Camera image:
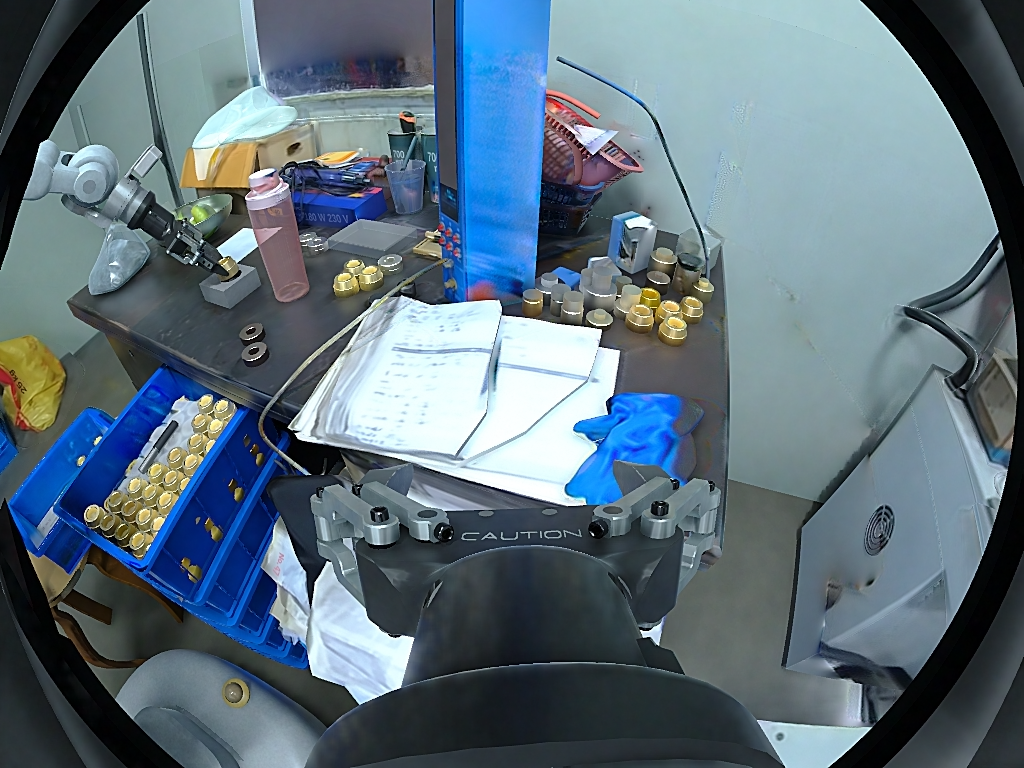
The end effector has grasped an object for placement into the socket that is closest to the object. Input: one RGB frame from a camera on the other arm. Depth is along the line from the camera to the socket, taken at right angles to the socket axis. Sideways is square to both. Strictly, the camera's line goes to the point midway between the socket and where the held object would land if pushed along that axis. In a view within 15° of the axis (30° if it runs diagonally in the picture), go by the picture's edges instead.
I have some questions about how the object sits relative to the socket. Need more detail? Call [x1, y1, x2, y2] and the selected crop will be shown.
[190, 220, 290, 320]
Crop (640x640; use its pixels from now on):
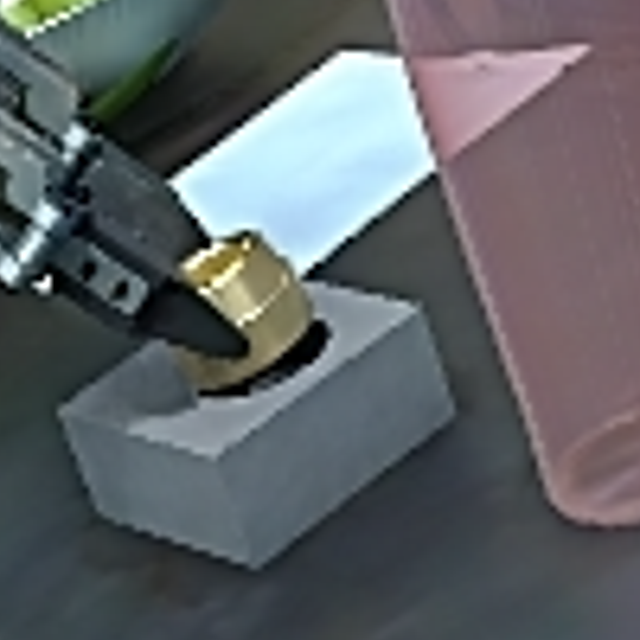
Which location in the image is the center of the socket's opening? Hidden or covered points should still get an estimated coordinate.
[262, 358]
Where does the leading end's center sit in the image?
[252, 345]
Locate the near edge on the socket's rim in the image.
[272, 387]
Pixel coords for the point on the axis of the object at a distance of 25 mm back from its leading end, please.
[212, 271]
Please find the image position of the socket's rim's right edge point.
[330, 328]
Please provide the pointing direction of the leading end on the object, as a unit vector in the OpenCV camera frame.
[0.14, 0.67, 0.73]
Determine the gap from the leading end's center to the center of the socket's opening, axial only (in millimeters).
5 mm
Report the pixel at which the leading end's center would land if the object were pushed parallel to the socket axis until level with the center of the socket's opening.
[258, 362]
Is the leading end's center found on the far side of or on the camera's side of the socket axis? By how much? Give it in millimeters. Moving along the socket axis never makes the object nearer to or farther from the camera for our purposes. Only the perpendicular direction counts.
Hard to tell from this view: somewhere between 13 mm to the camera's side and 5 mm to the far side. I'd look again from closer, or from another side.
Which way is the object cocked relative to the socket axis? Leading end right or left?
Right
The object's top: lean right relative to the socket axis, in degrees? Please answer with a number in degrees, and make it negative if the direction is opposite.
-9
